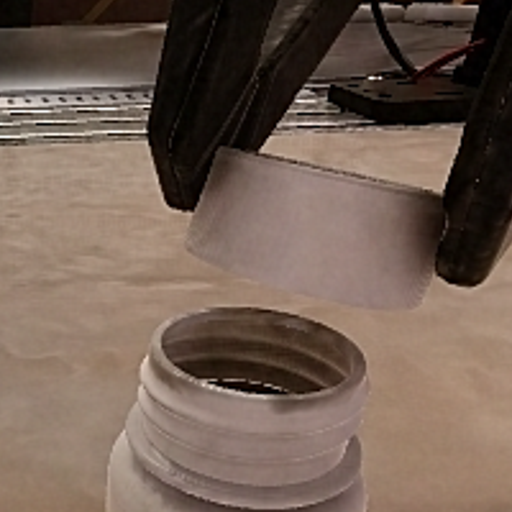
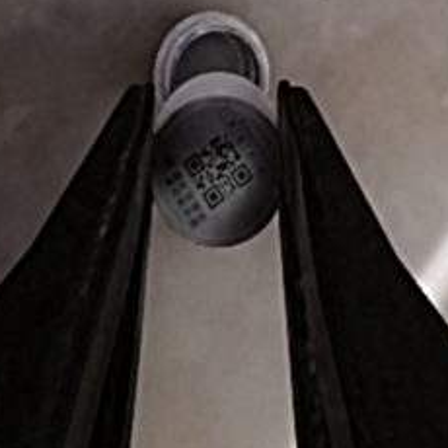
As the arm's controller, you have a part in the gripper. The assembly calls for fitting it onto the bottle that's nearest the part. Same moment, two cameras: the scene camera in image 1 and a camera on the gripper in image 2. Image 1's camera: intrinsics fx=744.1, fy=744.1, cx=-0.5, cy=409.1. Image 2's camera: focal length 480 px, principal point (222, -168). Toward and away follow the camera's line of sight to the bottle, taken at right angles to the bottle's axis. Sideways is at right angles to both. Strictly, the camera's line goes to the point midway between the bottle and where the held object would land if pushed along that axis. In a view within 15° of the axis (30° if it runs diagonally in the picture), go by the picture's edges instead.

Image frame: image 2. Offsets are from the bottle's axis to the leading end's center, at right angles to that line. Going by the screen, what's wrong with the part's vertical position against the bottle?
It's low

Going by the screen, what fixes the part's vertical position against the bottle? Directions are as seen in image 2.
Bring it higher

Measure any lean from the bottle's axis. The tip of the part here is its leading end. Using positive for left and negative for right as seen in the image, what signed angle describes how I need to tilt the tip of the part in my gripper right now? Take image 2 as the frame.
6°

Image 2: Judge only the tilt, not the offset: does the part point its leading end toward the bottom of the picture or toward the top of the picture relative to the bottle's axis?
up

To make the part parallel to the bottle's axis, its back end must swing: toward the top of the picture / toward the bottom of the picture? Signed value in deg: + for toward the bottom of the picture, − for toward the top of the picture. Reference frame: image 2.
-13

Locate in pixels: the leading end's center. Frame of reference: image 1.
(296, 273)

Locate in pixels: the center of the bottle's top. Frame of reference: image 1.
(254, 347)

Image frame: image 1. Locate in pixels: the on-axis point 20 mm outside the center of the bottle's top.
(289, 152)

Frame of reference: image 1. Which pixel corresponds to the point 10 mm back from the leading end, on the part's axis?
(329, 183)

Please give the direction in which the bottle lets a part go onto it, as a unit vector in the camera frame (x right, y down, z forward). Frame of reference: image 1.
[0.02, 0.85, 0.53]

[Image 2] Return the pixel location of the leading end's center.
(218, 141)

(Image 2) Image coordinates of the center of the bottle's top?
(218, 78)

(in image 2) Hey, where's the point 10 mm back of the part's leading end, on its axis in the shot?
(218, 166)

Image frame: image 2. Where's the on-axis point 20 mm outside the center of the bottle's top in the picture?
(227, 86)

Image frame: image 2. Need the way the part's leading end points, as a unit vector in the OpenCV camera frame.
[0.01, 0.17, 0.98]

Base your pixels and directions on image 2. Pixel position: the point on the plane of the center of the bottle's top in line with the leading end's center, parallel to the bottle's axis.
(217, 137)

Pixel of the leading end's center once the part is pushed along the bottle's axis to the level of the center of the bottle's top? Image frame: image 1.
(289, 311)

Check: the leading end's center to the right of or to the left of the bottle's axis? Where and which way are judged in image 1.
right

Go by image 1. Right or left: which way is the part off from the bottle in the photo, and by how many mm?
Right, 3 mm
